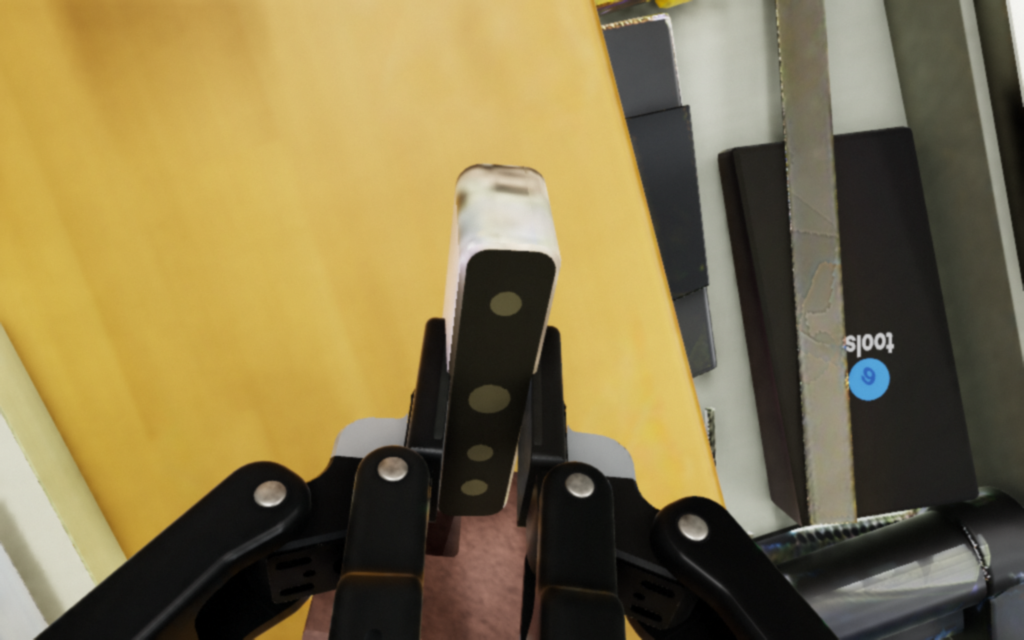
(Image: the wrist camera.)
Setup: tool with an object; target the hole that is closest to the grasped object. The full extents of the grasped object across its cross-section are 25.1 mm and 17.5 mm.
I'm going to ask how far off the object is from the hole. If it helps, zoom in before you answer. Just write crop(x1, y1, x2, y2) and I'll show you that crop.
crop(250, 120, 760, 630)
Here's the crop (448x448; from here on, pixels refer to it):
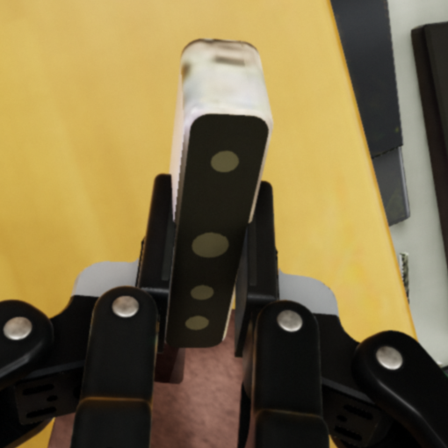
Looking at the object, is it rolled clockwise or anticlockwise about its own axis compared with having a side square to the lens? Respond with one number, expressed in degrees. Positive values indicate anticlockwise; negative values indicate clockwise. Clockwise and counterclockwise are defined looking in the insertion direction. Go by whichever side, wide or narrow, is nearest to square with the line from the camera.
+10
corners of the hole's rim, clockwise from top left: x=130, y=307, x=188, y=317, x=182, y=386, x=118, y=375
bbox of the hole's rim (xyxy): [118, 307, 188, 386]
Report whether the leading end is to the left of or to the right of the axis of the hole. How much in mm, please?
7.1 mm right
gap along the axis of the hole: 16.9 mm
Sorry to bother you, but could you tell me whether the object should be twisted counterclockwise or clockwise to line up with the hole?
Clockwise
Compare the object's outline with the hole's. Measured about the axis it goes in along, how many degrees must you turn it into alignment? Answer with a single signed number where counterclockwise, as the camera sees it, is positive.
-7 degrees
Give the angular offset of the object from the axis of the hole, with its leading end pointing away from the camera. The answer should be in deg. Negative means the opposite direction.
+9
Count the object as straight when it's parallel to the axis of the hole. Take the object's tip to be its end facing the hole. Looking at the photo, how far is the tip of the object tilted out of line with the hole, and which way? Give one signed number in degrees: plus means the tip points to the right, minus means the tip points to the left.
5°
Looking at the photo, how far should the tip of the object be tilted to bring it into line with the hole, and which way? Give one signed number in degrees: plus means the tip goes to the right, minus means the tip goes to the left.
-5°
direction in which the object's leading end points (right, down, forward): [-0.13, 0.73, 0.67]
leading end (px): x=190, y=311
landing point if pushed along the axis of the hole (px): x=178, y=351
